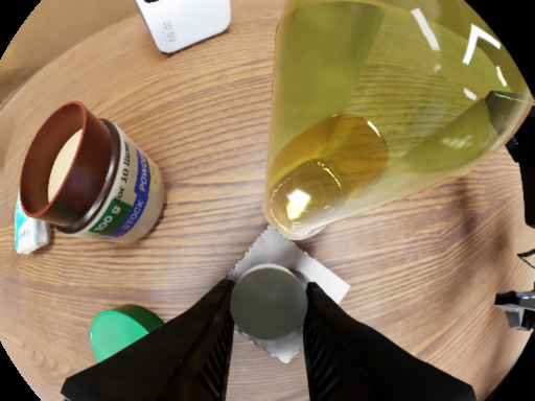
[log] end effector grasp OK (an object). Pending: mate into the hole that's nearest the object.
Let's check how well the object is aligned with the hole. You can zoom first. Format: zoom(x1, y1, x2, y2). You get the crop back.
zoom(170, 170, 360, 360)
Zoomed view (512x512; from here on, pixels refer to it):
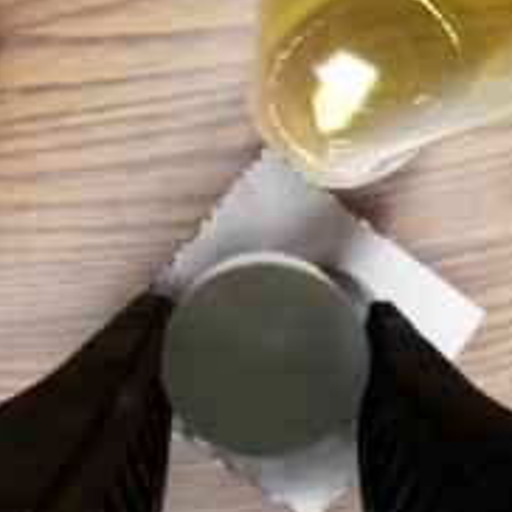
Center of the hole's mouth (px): (299, 352)
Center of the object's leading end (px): (263, 339)
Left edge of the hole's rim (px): (202, 352)
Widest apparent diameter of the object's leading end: 178 px
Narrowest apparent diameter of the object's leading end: 168 px
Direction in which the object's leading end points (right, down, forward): [0.00, 0.25, 0.97]
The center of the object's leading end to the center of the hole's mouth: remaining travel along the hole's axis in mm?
Hard to tell from nearly end-on: roughly 0 to 7 mm. A look from the side would settle it.
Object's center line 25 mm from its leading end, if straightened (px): (268, 373)
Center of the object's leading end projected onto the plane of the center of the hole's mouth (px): (263, 337)
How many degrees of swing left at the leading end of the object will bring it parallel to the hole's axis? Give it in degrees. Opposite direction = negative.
1
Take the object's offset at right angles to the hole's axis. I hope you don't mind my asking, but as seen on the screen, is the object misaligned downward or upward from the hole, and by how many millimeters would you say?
Upward, 3.1 mm
